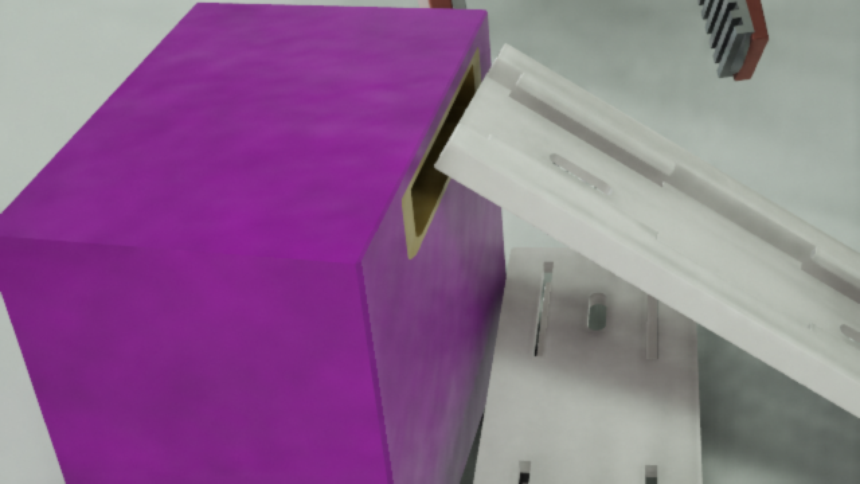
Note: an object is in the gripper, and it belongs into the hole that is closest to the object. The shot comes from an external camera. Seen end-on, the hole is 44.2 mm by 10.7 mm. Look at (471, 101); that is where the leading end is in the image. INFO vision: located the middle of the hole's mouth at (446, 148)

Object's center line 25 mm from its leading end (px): (592, 173)
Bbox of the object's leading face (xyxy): [431, 41, 505, 169]
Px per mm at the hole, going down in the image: 5.7
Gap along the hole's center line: 3 mm
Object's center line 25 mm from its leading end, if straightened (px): (612, 107)
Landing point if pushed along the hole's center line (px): (454, 100)

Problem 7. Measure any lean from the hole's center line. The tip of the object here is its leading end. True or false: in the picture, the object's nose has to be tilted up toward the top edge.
False

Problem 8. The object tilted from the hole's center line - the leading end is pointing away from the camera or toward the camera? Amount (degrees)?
Toward, 14°

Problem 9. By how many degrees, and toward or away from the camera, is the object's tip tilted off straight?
14 degrees, toward the camera.

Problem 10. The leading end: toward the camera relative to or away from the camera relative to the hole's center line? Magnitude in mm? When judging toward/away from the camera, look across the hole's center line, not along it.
Away, 4 mm

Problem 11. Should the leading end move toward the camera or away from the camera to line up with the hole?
Toward
